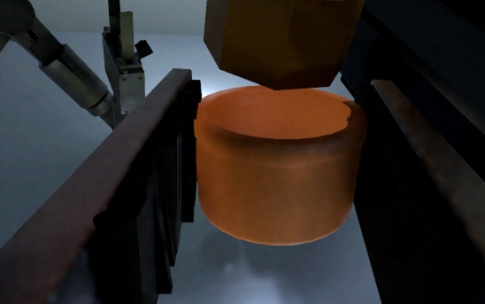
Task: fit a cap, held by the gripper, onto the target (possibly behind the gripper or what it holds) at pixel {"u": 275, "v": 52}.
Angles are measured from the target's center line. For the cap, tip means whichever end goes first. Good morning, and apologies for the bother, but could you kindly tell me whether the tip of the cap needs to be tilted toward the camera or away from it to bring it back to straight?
Toward
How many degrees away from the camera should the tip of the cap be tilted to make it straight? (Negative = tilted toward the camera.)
-14°
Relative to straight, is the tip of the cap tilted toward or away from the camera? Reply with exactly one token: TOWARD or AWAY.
AWAY
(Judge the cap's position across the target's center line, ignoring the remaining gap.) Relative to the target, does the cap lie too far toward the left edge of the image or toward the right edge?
It lies too far toward the right edge.
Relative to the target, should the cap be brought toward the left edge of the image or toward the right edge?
It should be brought toward the left edge.
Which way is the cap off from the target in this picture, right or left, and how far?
Right, 3 mm
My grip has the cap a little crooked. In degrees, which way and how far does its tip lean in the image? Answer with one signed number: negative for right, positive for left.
10°
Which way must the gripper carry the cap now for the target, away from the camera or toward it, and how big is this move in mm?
Away from the camera, 7 mm.
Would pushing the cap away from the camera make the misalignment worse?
No
